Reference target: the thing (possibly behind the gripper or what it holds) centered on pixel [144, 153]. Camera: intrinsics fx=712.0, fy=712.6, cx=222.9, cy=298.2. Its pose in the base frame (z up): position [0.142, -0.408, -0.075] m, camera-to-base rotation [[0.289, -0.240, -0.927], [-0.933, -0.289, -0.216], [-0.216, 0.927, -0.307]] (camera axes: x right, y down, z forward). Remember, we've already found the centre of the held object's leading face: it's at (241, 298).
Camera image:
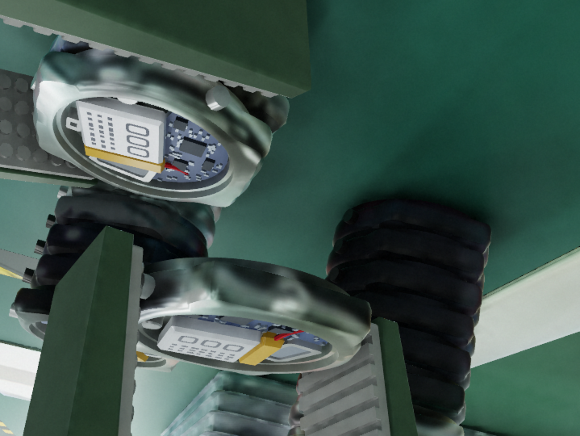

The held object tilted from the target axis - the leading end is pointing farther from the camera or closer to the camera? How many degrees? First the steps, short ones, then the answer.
If it were straight, the held object would be seen about 72° from end-on
It's seen about 72° from end-on
Its back end leans 72 - 72 = 0°
Answer: 0°
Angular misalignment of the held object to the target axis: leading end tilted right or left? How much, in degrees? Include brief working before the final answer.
Leading end at (241, 298)
10 mm back along its center line: (235, 349)
If it were straight, that would be at (229, 348)
The difference has a component of 5.2 px right
At about 5.42 px/mm, that's 5.2 / 5.42 = 1.0 mm
Its back end leans asin(1.0 / 10) = 6° that way, so its leading end points left
Answer: left, 6°
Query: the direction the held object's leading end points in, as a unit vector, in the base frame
[-0.03, 0.09, -1.00]
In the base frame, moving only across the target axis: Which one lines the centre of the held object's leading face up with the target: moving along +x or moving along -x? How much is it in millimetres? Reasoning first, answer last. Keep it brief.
Move right ≈ -25.4 mm, along [0.15, -0.99, 0.00]
Move farther from the camera ≈ 5.2 mm, along [-0.99, -0.15, 0.00]
x: -25.4 × 0.15 + 5.2 × -0.99 = -9.0 mm
Answer: -x, 9.0 mm
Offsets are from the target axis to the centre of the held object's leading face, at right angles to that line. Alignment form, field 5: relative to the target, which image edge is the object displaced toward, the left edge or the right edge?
Right edge
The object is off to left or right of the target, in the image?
Right
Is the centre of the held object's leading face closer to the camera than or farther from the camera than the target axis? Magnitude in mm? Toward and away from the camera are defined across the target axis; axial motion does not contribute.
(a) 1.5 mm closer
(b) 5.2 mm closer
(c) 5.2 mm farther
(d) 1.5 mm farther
b
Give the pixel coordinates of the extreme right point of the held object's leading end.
(351, 316)
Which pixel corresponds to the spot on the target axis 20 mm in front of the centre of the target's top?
(118, 241)
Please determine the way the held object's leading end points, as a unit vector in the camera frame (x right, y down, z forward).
[0.12, -0.94, 0.31]
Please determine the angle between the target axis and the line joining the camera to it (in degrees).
63°
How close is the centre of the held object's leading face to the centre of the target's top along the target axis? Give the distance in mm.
26.6 mm
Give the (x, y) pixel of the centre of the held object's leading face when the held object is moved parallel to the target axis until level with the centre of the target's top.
(268, 174)
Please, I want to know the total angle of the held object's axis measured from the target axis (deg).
6°
